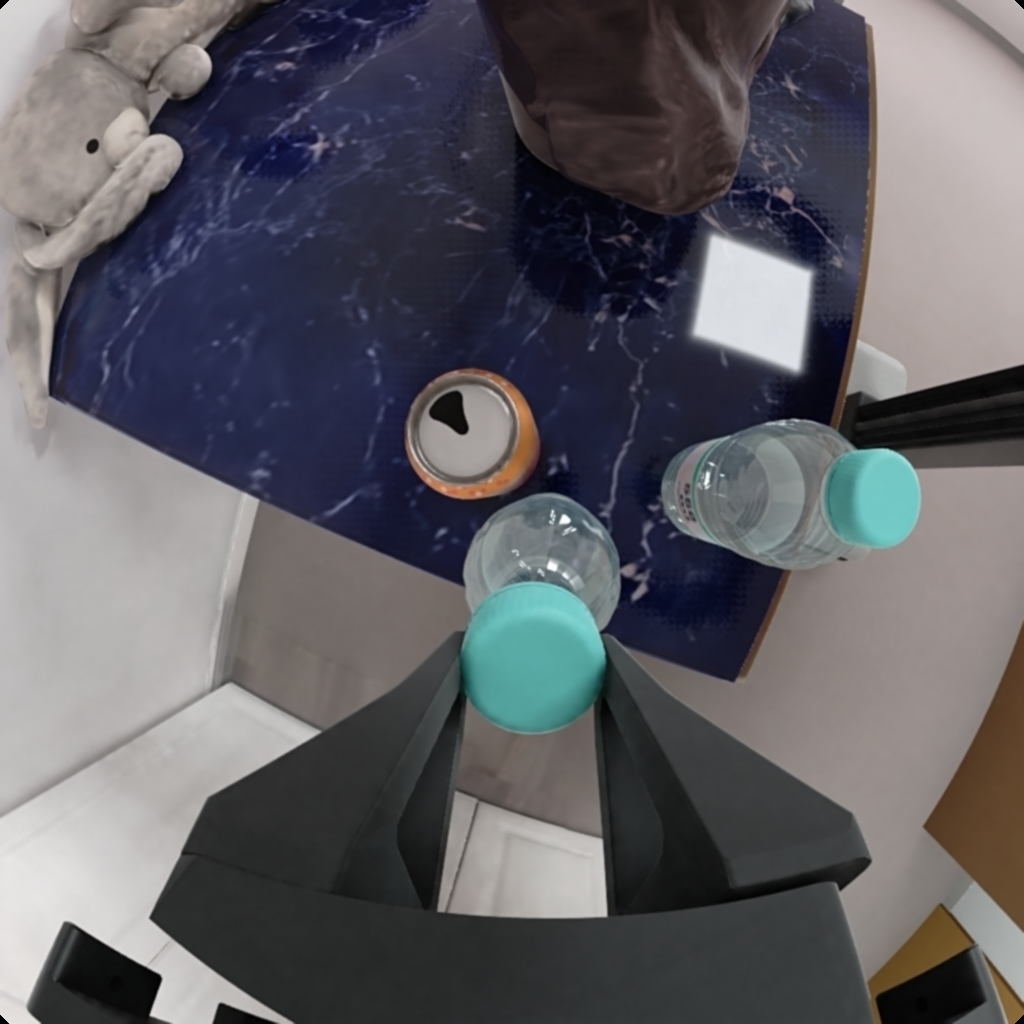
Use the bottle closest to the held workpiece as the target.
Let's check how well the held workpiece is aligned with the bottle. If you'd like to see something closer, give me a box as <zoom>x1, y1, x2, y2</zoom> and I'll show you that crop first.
<zoom>430, 520, 690, 780</zoom>
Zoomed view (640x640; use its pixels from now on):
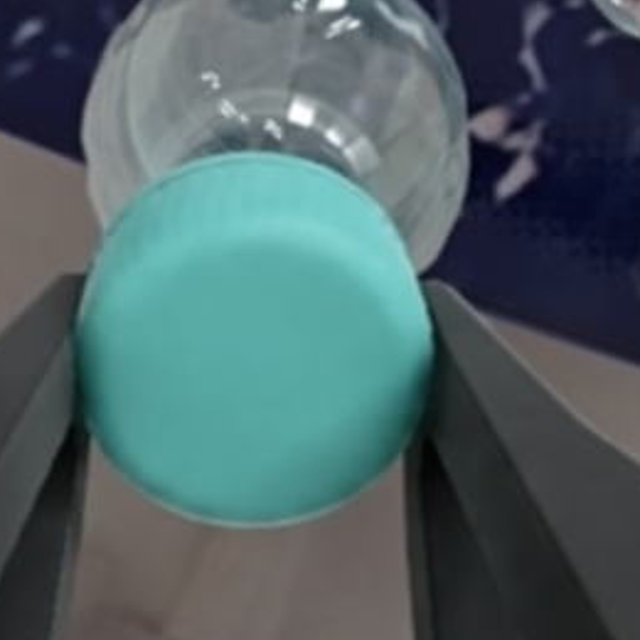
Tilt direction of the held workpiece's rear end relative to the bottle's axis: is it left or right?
right
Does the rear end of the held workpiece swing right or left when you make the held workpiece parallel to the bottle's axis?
left
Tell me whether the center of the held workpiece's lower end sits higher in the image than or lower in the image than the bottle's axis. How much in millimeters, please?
0 mm
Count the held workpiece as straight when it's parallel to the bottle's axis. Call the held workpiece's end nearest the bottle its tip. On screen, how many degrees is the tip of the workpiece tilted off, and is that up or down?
4°, up
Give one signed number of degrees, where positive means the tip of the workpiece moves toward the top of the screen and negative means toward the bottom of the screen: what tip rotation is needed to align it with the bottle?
-4
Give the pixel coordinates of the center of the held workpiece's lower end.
(250, 309)
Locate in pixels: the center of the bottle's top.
(264, 216)
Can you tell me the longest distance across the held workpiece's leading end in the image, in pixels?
328
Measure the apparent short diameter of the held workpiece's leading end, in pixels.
300
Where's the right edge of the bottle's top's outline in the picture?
(393, 217)
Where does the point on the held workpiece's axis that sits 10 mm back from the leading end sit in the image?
(252, 352)
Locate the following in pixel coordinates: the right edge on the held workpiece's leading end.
(414, 306)
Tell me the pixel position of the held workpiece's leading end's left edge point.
(85, 308)
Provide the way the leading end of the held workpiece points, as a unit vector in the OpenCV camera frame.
[0.02, -0.12, 0.99]
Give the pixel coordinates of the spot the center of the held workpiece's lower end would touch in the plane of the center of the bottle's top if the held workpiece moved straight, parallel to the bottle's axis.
(265, 217)
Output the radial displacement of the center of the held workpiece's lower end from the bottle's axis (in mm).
0
